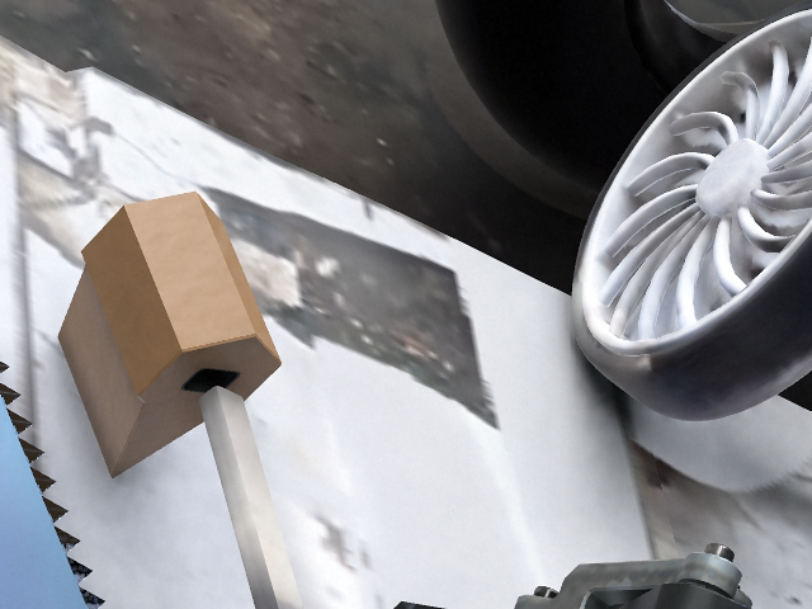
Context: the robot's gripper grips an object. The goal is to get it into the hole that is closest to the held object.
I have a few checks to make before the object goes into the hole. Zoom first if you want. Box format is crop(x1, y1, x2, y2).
crop(110, 320, 320, 530)
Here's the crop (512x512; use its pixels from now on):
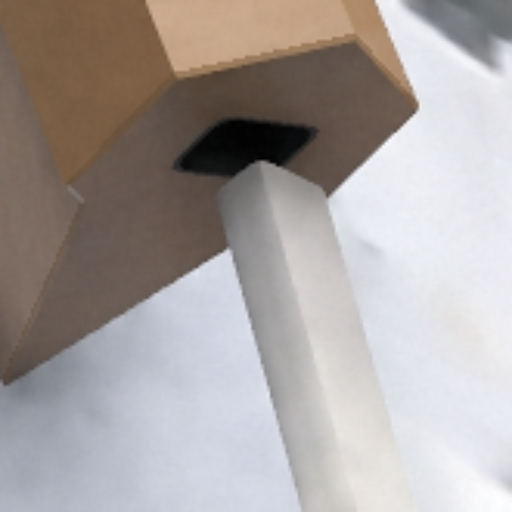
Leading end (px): [268, 190]
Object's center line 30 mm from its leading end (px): [338, 433]
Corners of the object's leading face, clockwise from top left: [207, 189], [256, 149], [329, 190], [281, 230]
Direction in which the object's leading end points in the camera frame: [-0.24, -0.70, 0.67]
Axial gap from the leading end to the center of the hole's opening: 4 mm
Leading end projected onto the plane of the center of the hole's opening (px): [254, 154]

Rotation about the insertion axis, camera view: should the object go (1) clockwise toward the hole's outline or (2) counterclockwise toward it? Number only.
2

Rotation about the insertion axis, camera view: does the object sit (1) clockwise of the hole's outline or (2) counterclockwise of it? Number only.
1

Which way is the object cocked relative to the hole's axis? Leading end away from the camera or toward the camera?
Away

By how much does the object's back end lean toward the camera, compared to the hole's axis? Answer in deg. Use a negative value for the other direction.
13

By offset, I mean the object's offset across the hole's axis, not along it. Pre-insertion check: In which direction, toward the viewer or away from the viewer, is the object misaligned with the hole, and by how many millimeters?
Away from the viewer, 2 mm

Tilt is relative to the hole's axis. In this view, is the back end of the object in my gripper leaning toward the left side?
Yes

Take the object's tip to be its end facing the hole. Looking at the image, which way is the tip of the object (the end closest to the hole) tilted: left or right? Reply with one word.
right
